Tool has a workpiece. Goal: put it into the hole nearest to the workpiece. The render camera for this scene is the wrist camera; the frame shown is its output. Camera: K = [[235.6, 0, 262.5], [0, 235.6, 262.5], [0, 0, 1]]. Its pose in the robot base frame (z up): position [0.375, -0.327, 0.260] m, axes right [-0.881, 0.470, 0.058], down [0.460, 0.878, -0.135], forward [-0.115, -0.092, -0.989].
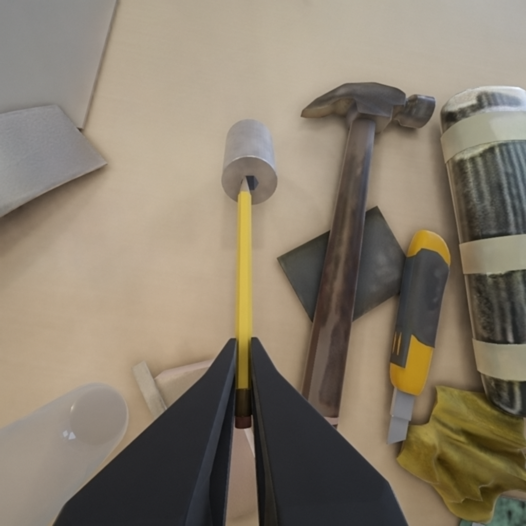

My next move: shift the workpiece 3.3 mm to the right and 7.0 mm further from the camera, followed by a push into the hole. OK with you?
Not yet. Swing the workpiece's rear end 13° nearer to the camera, pivoting on its leading end. Then make that move, and slide it straight in.
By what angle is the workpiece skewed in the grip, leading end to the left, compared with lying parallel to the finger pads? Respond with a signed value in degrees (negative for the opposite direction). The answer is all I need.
0
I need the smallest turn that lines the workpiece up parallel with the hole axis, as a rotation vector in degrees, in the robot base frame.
[11, -6, 0]
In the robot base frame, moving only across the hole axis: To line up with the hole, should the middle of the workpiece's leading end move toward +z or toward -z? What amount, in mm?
-z, 6.1 mm
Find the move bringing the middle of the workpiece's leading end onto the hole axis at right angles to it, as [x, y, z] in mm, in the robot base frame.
[-1.3, 4.5, -6.1]
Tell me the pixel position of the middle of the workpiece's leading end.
(244, 175)
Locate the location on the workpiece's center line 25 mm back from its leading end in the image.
(244, 207)
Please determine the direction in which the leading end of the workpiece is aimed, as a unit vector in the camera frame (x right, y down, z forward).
[-0.03, -0.91, 0.41]
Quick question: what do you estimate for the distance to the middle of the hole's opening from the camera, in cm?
16.6 cm
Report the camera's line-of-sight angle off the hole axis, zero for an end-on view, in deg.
34°
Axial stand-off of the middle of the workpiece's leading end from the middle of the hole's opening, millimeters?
2.2 mm
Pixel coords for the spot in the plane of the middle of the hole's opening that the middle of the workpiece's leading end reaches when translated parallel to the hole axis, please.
(244, 173)
